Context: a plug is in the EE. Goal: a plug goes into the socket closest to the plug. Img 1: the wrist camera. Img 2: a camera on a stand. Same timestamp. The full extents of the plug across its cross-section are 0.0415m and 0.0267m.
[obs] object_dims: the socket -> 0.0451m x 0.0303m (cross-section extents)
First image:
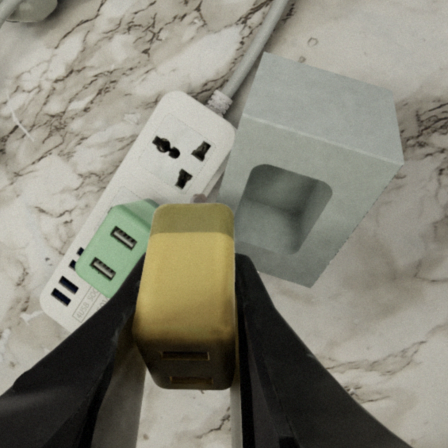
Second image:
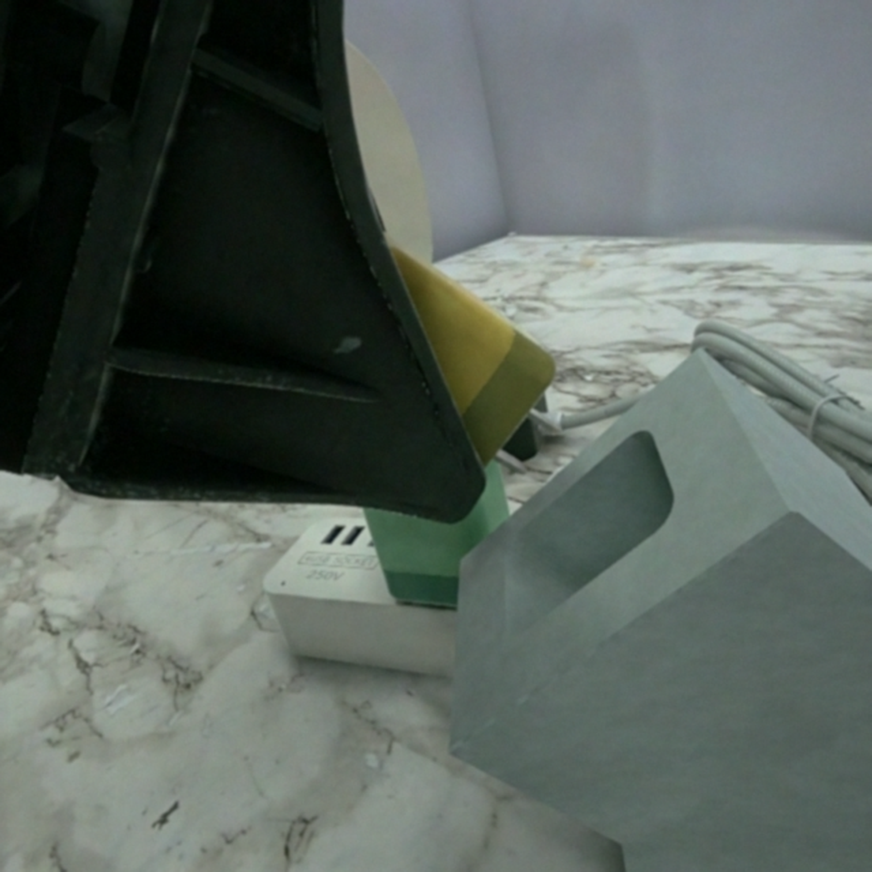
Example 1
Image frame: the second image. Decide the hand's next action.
Tilt the plug's tail end 4.6° toward the top of the picture and 10.9° further from the camera, pivoting on its leading end. Twist it 14.5° clockwise, as seen from its tail end. Shift the plug 9.8 mm toward the bottom of the picture and 27.7 mm nearer to the camera. Then guide it straight in.

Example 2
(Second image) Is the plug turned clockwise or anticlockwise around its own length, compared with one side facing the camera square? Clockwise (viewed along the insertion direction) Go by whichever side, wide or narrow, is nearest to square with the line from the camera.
Clockwise

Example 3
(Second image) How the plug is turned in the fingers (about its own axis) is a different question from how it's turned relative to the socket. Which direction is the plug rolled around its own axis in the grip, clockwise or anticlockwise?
Anticlockwise

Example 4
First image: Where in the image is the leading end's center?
(200, 206)

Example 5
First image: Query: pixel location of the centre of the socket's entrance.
(276, 214)

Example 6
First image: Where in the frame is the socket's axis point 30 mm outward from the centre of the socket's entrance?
(265, 277)

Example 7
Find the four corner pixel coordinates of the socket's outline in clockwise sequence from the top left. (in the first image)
(254, 159), (338, 186), (293, 258), (226, 236)

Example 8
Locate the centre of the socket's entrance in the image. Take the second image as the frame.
(577, 531)

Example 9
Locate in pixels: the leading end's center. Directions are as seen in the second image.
(539, 449)

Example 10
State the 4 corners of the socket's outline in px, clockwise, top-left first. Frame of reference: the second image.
(504, 544), (647, 420), (681, 513), (506, 645)

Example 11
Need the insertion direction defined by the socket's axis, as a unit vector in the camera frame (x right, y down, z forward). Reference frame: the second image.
[0.79, 0.54, 0.28]

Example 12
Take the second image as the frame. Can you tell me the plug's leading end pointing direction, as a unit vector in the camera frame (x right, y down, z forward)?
[0.78, 0.43, 0.45]

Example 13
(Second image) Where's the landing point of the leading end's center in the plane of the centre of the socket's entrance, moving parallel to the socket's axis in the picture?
(554, 460)

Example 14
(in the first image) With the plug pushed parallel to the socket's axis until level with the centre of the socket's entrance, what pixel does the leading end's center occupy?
(203, 197)

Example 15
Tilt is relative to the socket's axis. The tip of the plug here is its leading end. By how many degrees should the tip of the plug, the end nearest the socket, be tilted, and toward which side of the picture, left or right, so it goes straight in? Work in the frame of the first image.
11.8° to the right

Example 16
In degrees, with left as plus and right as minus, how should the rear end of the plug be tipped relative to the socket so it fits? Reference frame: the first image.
+11.8°
